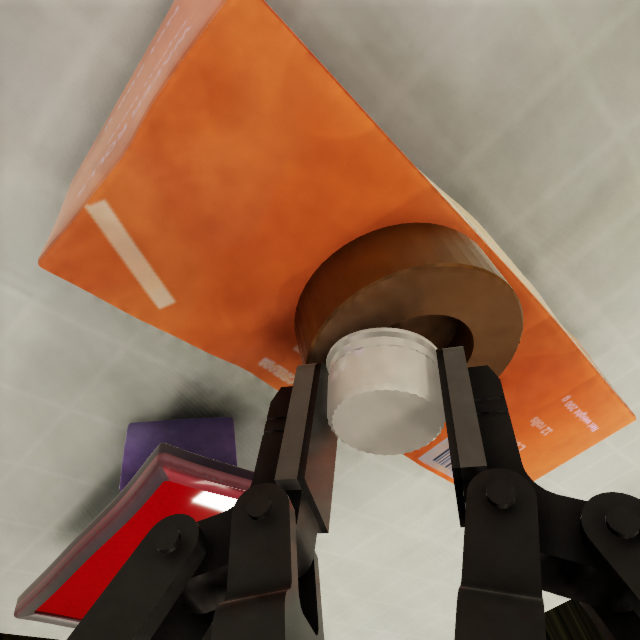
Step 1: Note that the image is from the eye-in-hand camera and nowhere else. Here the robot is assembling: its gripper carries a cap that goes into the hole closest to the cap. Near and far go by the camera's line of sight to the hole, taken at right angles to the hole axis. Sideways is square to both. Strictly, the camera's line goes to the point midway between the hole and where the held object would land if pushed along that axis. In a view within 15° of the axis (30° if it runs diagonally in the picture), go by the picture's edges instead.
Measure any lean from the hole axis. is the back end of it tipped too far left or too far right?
left

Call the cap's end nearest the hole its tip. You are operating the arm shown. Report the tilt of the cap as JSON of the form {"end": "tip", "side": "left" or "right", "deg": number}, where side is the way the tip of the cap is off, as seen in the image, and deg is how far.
{"end": "tip", "side": "right", "deg": 15}

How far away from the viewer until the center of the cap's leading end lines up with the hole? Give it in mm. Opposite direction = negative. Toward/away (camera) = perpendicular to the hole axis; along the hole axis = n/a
7.3

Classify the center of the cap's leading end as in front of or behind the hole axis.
In front
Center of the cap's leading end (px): (383, 367)
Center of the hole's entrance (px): (416, 358)
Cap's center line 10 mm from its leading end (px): (384, 395)
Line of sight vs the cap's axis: 46 degrees
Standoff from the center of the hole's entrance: 4.9 mm
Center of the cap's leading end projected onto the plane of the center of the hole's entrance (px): (378, 355)
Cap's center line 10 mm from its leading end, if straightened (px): (394, 395)
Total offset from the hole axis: 11.9 mm
